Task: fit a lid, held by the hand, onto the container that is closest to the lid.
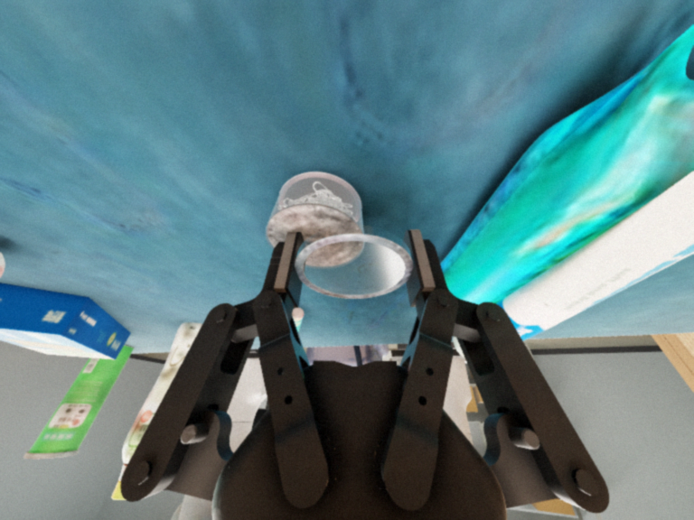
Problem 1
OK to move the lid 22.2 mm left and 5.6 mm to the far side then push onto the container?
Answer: Yes. It's already straight, so go ahead.
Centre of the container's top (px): (316, 241)
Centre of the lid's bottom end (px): (353, 264)
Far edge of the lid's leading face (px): (347, 290)
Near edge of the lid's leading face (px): (362, 225)
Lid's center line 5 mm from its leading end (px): (353, 272)
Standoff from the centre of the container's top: 18.3 mm
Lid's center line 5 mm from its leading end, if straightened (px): (353, 272)
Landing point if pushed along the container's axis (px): (353, 238)
